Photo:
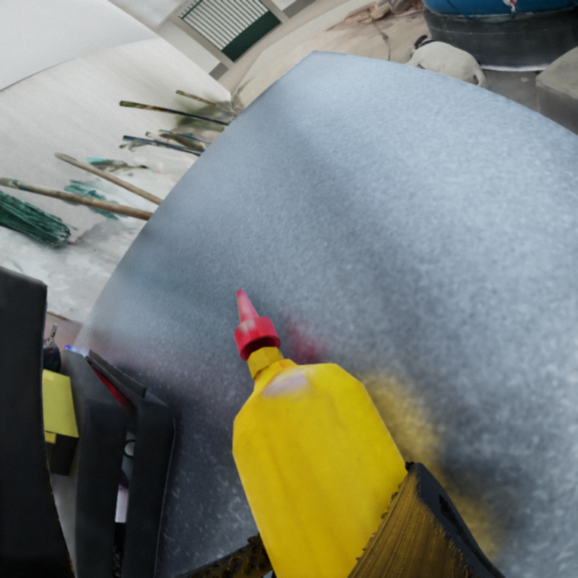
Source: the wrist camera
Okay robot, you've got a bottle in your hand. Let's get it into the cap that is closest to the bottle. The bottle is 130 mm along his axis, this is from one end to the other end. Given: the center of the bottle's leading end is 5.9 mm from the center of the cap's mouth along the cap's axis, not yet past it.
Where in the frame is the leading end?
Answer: (264, 357)
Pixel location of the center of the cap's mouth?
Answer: (260, 349)
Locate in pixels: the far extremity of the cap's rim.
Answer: (263, 358)
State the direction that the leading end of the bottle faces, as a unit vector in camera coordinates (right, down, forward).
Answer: [-0.33, -0.66, 0.68]
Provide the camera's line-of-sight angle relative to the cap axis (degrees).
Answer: 58 degrees
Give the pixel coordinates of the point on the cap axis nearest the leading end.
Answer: (264, 359)
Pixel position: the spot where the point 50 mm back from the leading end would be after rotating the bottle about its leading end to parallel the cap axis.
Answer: (308, 467)
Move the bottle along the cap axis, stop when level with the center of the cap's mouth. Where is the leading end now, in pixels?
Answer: (260, 346)
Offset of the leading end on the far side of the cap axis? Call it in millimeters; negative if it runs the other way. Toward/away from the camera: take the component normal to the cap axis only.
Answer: -2.0
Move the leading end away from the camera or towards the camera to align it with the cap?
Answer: Away
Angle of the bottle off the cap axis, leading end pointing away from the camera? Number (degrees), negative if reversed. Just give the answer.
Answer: 1
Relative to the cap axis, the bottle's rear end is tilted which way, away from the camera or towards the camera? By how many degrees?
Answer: Towards, 1 degree
